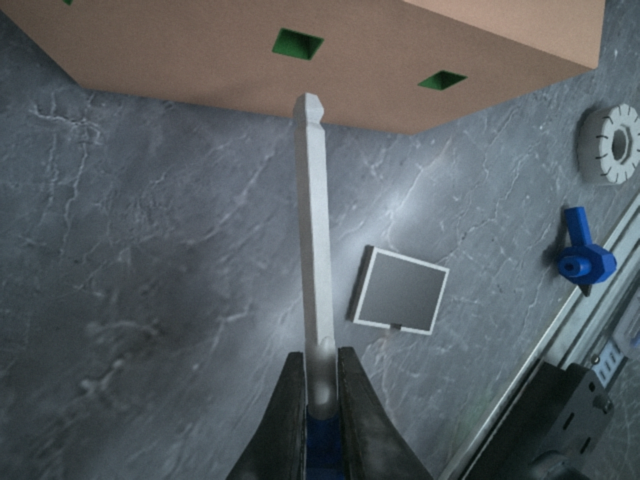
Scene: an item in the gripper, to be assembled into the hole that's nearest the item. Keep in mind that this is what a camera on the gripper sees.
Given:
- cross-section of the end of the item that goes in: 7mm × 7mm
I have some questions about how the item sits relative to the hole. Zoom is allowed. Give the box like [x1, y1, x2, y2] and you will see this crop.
[190, 0, 420, 230]
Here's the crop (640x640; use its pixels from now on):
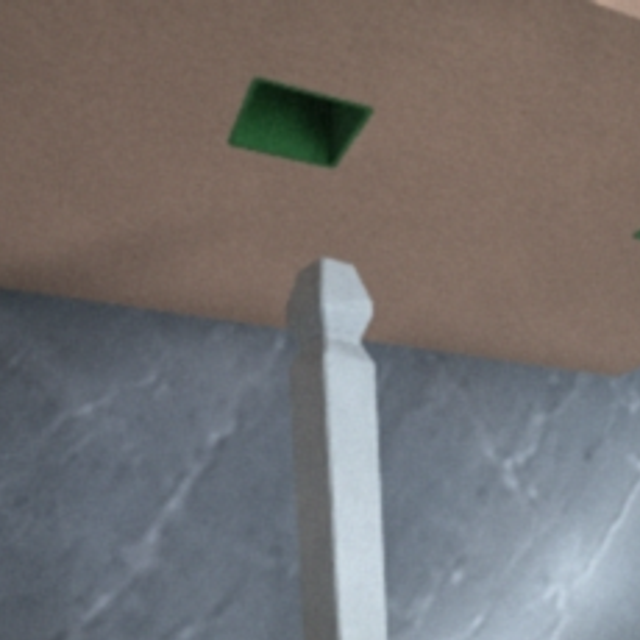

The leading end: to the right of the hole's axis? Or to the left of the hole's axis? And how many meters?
Right, 0.0031 m

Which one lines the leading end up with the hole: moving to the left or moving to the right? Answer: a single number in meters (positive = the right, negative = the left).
-0.0031

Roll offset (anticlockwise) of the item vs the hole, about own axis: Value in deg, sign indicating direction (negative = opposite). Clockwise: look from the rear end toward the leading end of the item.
-18

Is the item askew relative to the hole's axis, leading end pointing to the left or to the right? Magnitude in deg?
Left, 4°

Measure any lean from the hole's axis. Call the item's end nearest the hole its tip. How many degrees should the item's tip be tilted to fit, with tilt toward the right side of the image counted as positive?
4°

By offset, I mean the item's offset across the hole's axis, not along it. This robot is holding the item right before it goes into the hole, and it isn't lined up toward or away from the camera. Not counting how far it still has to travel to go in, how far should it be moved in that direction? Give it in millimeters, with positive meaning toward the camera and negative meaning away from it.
+4.5 mm

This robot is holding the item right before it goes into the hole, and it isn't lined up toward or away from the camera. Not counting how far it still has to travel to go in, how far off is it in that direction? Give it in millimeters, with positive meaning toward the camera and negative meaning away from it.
-4.5 mm

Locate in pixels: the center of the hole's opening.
(297, 127)

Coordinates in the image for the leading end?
(326, 266)

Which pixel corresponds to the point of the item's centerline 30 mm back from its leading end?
(340, 546)

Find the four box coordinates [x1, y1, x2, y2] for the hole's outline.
[232, 81, 368, 165]

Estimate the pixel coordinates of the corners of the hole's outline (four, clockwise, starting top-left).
(258, 81), (368, 110), (331, 165), (232, 143)

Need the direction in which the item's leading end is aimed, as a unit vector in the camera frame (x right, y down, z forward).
[-0.05, -0.99, -0.10]

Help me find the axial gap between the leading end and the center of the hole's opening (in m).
0.0115 m

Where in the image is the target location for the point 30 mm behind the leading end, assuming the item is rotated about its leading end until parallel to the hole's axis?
(322, 546)

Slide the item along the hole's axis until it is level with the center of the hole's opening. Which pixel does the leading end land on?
(327, 153)
